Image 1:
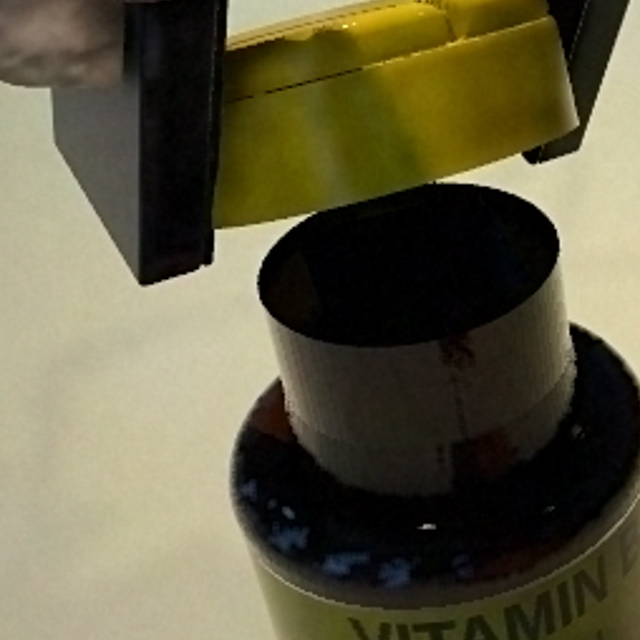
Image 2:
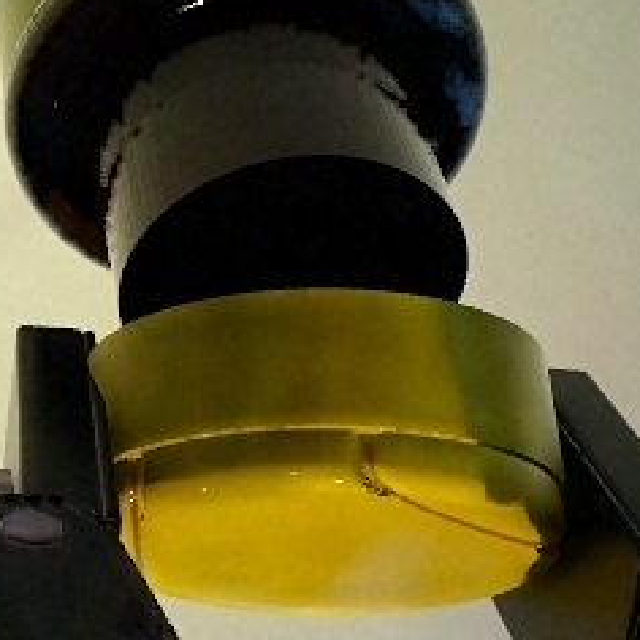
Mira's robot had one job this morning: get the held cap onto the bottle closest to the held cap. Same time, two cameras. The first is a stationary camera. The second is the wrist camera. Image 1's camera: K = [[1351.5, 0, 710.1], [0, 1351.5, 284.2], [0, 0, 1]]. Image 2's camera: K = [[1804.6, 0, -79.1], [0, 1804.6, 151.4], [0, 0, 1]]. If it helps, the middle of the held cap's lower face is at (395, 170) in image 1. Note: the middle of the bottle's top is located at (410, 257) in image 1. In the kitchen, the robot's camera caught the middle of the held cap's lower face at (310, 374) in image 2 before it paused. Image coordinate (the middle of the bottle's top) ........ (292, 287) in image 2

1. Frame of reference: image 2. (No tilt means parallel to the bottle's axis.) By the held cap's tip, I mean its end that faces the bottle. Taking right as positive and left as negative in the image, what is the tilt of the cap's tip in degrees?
12°

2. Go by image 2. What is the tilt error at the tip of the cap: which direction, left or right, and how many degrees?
Right, 12°

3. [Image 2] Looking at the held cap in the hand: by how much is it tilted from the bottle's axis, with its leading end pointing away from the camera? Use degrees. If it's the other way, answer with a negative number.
-21

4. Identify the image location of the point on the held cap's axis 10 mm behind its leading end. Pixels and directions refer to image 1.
(366, 76)

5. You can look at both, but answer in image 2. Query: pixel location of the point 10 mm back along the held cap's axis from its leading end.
(315, 485)

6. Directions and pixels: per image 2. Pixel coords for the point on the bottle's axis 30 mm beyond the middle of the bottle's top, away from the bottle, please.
(363, 552)

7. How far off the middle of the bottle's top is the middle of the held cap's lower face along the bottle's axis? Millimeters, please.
10.5 mm

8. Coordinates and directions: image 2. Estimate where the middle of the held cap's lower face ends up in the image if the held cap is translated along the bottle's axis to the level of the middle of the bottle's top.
(288, 290)

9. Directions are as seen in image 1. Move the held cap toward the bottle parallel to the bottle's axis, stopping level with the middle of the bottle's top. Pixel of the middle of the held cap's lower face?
(411, 255)
